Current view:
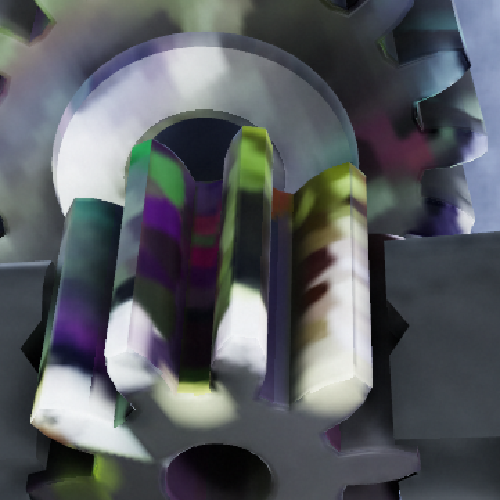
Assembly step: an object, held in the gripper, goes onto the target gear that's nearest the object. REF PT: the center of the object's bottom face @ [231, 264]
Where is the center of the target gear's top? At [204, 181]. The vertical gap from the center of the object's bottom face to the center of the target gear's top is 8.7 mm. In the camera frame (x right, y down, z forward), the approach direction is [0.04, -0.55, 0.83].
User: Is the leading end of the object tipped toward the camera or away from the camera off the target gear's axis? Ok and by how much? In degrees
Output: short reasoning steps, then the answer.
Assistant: Leading end at [231, 264]
20 mm back along its center line: [221, 434]
If it were straight, that would be at [231, 407]
The difference has a component of 28.2 px away from the camera
At about 10.31 px/mm, that's 28.2 / 10.31 = 2.7 mm
Its tail end leans asin(2.7 / 20) = 8° that way, so its leading end points toward the camera
=> 8 degrees toward
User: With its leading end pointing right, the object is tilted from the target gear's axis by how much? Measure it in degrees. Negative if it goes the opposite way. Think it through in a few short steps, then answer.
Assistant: Leading end at [231, 264]
20 mm back along its center line: [221, 434]
If it were straight, that would be at [231, 407]
The difference has a component of 10.4 px left
At about 13.09 px/mm, that's 10.4 / 13.09 = 0.8 mm
Its tail end leans asin(0.8 / 20) = 2° that way, so its leading end points right
=> 2
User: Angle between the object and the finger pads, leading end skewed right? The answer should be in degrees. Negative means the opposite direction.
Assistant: 0
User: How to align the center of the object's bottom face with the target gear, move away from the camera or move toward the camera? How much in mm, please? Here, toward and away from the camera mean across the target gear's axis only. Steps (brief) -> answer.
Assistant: Leading end at [231, 264], target gear at [204, 181]
Gap along the axis ≈ 8.7 mm
Pushed straight on, it lands at [231, 212]
Its miss has a component of 30.6 px away from the camera
Scale that way ≈ 9.61 px/mm
Offset = 30.6 / 9.61 = 3.2 mm
=> 3.2 mm toward
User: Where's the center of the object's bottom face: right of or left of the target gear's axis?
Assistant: Right
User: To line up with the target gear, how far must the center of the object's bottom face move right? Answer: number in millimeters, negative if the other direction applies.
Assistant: -2.4
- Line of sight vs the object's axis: 41 degrees
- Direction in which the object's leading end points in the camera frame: [0.08, -0.66, 0.75]
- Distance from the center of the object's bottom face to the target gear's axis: 4.0 mm
